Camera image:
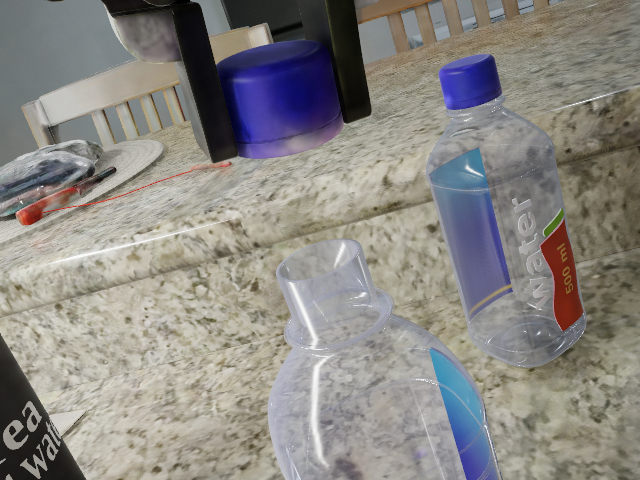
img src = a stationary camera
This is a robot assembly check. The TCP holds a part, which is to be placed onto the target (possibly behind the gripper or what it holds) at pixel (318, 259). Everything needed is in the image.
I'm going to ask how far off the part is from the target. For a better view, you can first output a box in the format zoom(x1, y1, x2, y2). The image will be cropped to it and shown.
zoom(130, 10, 480, 360)
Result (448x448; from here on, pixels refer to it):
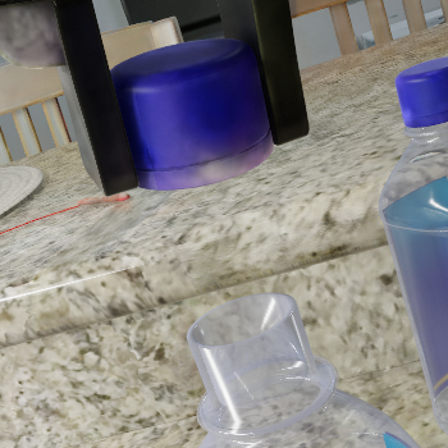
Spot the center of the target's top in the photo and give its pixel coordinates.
(241, 319)
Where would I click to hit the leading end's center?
(199, 160)
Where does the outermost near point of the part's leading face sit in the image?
(208, 185)
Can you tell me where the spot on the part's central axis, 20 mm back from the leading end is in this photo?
(178, 63)
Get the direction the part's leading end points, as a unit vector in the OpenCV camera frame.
[0.19, 0.86, 0.47]
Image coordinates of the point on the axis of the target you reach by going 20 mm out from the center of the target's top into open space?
(211, 236)
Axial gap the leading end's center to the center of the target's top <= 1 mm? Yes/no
no
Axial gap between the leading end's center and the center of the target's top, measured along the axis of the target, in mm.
36 mm
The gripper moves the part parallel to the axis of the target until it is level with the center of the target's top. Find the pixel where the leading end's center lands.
(252, 311)
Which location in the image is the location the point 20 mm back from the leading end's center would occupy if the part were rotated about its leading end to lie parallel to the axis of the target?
(166, 65)
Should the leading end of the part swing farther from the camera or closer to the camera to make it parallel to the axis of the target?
closer
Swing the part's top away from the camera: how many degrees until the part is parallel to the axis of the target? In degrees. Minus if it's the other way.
7.0
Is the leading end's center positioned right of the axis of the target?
yes
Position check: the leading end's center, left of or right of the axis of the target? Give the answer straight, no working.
right
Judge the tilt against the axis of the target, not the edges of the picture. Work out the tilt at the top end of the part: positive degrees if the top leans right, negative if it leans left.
+6.3°
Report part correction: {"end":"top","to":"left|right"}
{"end":"top","to":"left"}
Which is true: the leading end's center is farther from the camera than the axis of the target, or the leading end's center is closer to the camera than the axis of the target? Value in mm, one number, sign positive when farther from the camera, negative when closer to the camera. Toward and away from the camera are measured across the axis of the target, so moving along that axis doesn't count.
2
